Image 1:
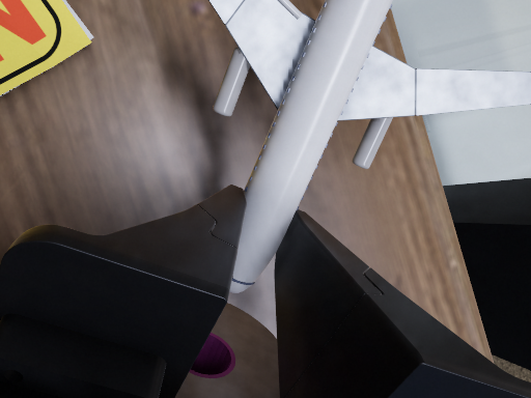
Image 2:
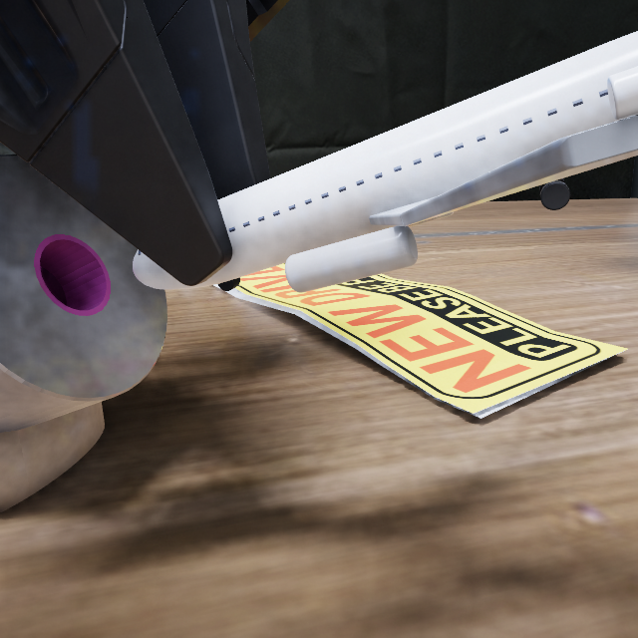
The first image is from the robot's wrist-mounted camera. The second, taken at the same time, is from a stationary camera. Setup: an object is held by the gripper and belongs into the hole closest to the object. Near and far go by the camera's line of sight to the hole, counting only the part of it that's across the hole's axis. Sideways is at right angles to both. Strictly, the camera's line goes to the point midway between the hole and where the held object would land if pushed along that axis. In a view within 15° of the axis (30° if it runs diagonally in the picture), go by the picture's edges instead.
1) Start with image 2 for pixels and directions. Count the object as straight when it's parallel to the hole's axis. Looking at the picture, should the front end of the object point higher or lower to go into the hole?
lower
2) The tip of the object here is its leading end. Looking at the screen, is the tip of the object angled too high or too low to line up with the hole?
Too high
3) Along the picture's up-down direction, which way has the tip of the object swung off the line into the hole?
Upward
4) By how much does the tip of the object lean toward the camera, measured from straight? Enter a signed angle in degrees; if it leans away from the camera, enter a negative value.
-2°
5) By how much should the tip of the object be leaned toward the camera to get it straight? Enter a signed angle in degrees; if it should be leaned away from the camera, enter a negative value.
2°
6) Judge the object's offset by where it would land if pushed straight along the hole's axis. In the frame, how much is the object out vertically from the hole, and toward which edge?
5.6 mm, toward the bottom edge
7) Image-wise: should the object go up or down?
Up
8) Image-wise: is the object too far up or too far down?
Too far down
